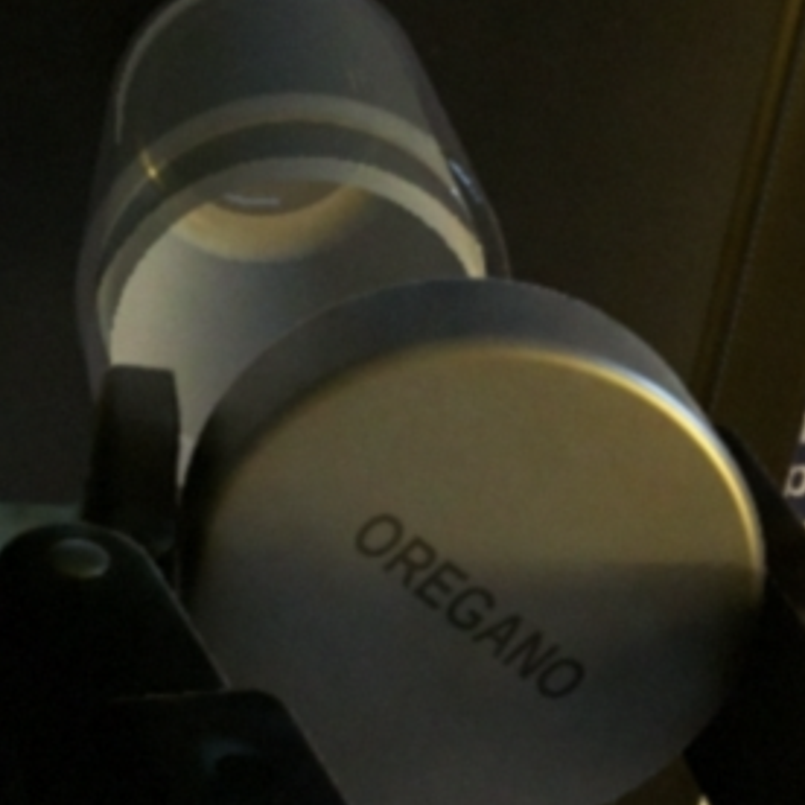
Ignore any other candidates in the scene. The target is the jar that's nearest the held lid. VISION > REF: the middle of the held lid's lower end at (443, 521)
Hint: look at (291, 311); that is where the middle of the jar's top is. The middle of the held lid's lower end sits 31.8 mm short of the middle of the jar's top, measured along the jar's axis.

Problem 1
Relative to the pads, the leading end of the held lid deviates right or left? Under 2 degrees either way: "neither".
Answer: neither
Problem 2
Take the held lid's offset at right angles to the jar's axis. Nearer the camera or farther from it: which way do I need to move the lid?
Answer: Nearer the camera.
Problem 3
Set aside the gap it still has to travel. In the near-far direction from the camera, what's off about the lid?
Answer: It's too far from the camera.
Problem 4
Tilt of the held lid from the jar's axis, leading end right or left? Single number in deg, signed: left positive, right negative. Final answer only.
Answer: 1
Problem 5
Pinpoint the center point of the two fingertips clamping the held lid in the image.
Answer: (400, 468)
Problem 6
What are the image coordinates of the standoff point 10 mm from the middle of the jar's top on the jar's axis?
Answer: (297, 349)
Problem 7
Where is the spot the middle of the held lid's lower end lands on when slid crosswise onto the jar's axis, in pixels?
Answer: (311, 450)
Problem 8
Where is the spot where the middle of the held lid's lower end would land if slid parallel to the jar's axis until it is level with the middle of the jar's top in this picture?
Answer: (402, 371)
